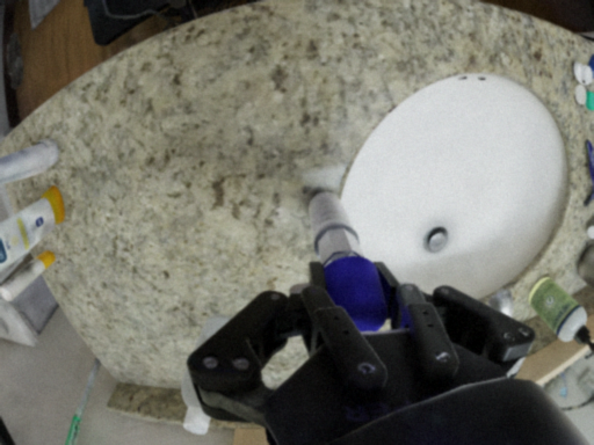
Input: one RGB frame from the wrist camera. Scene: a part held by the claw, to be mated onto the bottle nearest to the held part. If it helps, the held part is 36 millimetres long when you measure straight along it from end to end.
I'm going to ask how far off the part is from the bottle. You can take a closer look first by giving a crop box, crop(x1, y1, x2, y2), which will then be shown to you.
crop(280, 230, 430, 380)
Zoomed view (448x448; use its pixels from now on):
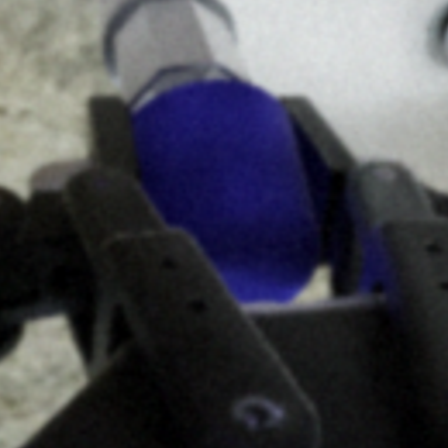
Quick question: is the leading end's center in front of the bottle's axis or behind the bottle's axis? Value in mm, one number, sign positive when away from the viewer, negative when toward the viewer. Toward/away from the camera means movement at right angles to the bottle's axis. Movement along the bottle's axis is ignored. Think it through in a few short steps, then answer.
Leading end at [205, 143], bottle at [192, 119]
Gap along the axis ≈ 12.6 mm
Pushed straight on, it lands at [195, 110]
Its miss has a component of 7.6 px toward the viewer
Scale that way ≈ 3.7 px/mm
Offset = 7.6 / 3.7 = 2.1 mm
Answer: -2.1
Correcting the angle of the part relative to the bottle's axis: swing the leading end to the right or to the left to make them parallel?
left
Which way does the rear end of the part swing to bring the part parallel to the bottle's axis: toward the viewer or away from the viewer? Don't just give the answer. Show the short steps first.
If it were straight, the part would be seen about 37° from end-on
It's seen about 48° from end-on
Its rear end leans 48 - 37 = 11° away from the viewer, so its leading end points toward the viewer
Answer: toward
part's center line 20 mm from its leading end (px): [218, 220]
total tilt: 12°
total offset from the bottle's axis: 2.4 mm
